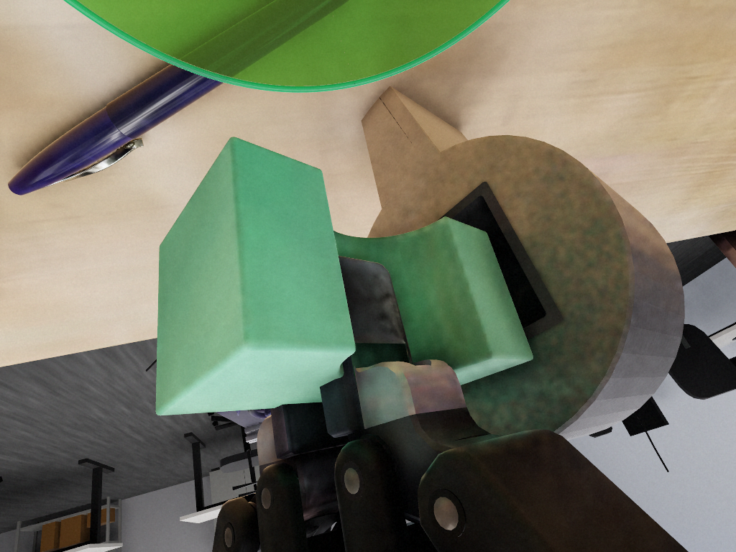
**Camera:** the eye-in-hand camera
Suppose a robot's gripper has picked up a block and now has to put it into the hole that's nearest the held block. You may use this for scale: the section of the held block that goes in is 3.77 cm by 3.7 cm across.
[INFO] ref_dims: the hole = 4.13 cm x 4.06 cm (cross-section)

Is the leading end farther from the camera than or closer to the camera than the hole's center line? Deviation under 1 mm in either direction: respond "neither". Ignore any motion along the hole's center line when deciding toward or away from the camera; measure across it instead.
closer
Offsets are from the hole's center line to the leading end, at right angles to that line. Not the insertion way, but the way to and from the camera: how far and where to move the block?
3 mm farther from the camera
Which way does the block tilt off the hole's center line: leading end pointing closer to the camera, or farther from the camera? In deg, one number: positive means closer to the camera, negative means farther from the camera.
0.9
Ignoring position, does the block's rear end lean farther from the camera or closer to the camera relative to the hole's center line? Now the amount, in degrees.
farther, 0.9°
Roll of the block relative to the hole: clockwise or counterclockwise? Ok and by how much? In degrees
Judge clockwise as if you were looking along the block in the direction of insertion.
clockwise, 6.3°
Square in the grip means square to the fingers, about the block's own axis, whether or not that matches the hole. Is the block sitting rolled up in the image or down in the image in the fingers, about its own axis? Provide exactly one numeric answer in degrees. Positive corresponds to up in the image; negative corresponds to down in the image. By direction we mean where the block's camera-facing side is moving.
0.4
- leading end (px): [454, 317]
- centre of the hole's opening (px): [454, 288]
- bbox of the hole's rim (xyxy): [389, 193, 547, 380]
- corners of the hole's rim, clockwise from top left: [389, 270], [481, 193], [547, 315], [428, 380]
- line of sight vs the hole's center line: 36.7°
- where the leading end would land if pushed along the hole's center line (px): [458, 318]
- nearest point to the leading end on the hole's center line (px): [450, 287]
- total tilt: 1.0°
